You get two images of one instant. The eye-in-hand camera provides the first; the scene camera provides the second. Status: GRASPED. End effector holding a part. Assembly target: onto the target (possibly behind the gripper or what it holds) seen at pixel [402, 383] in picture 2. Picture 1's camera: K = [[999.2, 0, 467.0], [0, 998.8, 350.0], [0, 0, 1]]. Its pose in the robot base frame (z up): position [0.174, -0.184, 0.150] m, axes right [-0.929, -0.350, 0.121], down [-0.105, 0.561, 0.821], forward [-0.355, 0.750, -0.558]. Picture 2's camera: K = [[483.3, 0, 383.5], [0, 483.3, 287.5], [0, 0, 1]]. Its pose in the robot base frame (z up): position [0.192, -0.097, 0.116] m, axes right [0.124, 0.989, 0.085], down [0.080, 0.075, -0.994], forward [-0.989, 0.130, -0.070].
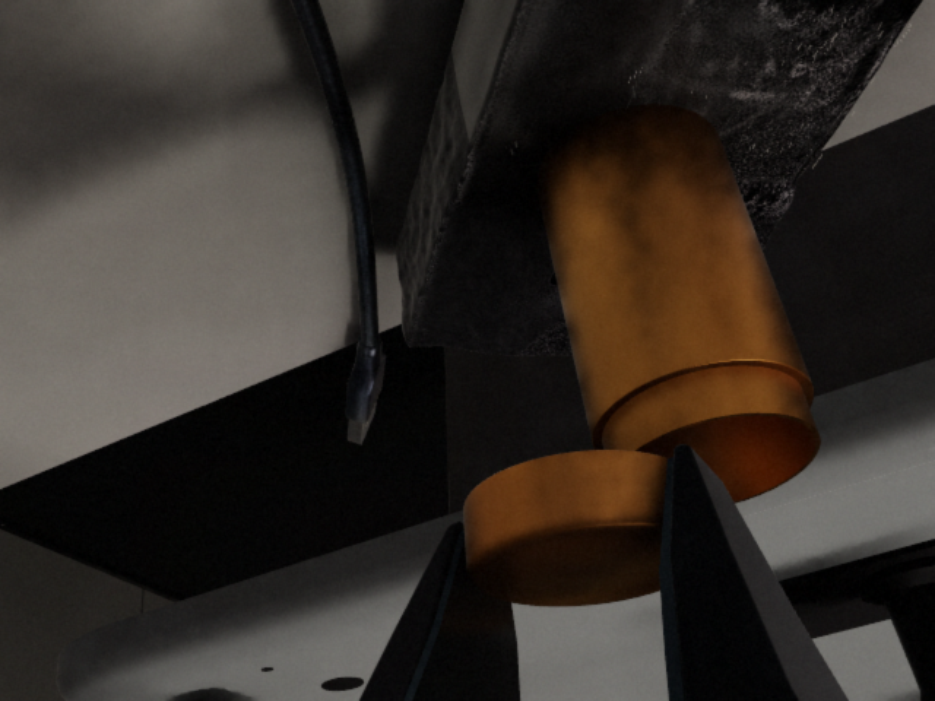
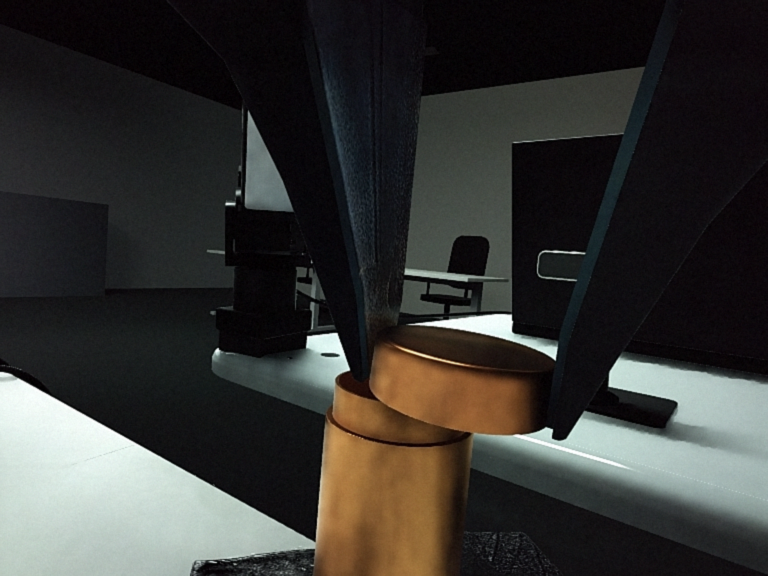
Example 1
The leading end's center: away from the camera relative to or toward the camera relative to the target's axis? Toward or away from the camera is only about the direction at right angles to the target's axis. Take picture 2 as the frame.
Toward
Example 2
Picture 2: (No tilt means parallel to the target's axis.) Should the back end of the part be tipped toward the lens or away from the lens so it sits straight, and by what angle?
Away from the lens, 2°
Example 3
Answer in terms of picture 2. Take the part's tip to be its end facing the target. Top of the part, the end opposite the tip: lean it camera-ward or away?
Away
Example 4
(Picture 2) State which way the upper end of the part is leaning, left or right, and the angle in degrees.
Right, 4 degrees
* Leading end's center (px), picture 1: (580, 501)
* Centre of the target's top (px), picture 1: (715, 466)
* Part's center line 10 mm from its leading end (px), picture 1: (588, 568)
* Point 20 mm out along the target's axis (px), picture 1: (753, 598)
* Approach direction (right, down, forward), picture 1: [-0.12, -0.82, 0.56]
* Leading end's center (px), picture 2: (457, 397)
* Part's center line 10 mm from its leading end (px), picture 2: (466, 345)
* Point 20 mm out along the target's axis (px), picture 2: (410, 295)
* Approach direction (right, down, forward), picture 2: [-0.08, 0.99, 0.07]
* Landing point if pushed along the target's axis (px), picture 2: (455, 414)
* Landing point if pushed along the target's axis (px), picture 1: (575, 480)
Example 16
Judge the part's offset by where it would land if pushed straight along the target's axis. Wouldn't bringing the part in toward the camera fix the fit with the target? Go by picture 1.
No
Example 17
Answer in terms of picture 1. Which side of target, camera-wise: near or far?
Near.
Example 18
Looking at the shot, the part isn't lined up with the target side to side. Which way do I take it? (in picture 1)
Right
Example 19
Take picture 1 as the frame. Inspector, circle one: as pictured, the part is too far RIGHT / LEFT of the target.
Left
